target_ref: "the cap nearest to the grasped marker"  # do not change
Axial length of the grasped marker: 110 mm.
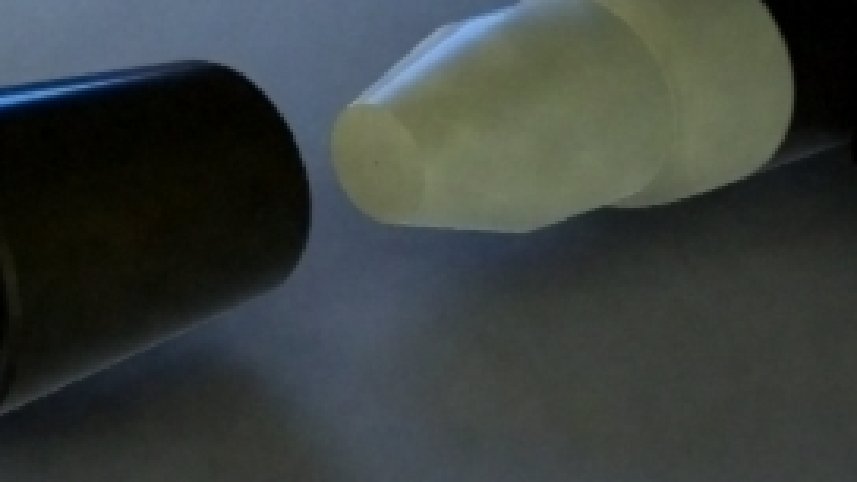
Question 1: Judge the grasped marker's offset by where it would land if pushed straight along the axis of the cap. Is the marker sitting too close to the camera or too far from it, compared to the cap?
Too close
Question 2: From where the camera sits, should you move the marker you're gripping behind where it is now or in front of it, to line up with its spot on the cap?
Behind
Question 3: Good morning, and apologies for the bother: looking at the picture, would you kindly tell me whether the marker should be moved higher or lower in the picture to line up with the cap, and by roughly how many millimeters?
Higher, by 2 mm
